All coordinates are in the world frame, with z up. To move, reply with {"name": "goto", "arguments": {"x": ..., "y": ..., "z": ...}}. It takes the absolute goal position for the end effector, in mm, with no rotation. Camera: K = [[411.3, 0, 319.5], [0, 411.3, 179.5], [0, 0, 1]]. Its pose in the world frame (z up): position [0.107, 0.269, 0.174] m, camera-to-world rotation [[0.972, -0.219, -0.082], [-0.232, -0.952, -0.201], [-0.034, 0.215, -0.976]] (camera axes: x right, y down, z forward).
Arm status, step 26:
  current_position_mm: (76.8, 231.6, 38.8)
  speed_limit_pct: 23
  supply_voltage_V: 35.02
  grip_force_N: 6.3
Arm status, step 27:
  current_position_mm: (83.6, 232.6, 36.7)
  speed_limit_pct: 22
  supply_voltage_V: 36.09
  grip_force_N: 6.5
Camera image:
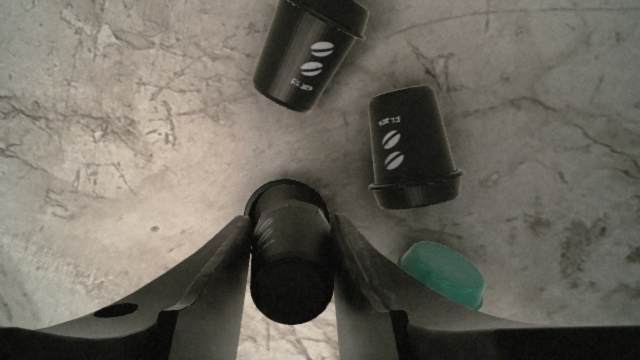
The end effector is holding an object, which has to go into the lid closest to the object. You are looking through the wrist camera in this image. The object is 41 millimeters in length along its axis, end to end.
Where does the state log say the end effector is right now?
(83.6, 232.6, 36.7)
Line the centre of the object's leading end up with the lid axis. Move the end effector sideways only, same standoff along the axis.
{"name": "goto", "arguments": {"x": 80.3, "y": 235.2, "z": 36.7}}
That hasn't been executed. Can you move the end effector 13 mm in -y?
{"name": "goto", "arguments": {"x": 83.6, "y": 219.6, "z": 36.7}}
